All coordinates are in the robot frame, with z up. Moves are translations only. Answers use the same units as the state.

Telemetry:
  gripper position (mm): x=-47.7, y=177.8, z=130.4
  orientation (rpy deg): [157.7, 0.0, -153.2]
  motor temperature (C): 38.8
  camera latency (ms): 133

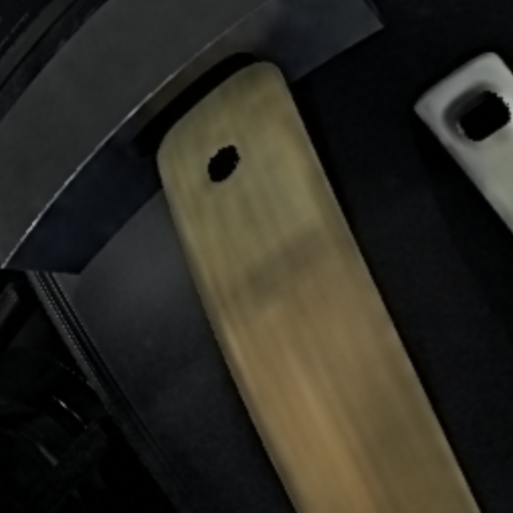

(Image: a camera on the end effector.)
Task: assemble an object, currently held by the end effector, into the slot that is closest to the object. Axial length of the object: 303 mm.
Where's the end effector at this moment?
x=-47.7, y=177.8, z=130.4
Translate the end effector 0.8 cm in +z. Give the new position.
x=-47.7, y=177.8, z=138.4
